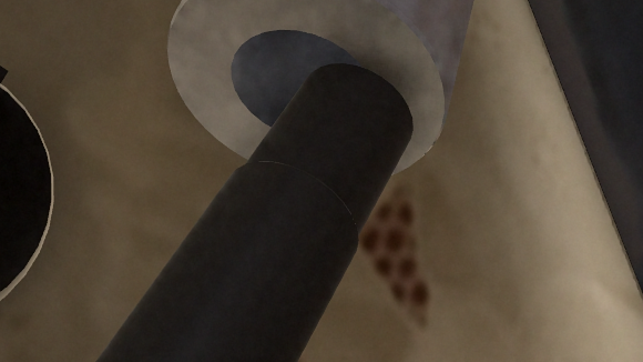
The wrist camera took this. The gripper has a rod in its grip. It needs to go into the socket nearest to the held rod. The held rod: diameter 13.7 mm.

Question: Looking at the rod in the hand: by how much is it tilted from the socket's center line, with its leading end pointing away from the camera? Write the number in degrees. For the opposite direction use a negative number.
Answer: 1
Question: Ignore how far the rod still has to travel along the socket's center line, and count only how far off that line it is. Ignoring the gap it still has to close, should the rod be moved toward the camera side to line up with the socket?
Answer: No
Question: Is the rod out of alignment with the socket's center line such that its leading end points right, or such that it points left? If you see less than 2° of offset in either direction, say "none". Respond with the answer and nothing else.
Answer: Right
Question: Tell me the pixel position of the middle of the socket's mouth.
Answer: (301, 88)
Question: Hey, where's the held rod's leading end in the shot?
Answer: (358, 109)
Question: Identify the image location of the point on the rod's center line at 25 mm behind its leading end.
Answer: (249, 284)
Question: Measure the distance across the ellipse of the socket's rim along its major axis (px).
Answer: 149 px
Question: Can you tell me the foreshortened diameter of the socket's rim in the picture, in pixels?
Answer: 103 px
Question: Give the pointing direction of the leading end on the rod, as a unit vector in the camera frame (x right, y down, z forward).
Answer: [0.43, -0.62, 0.66]
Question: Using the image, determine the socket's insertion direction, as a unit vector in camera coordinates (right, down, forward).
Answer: [0.28, -0.70, 0.66]
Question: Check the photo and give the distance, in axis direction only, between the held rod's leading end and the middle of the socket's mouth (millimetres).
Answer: 3 mm
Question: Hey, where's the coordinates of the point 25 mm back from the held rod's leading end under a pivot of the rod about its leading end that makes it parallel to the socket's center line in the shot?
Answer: (292, 306)
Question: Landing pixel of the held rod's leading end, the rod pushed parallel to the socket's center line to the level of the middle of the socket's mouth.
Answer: (364, 89)
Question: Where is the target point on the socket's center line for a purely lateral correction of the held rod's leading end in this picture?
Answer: (293, 108)
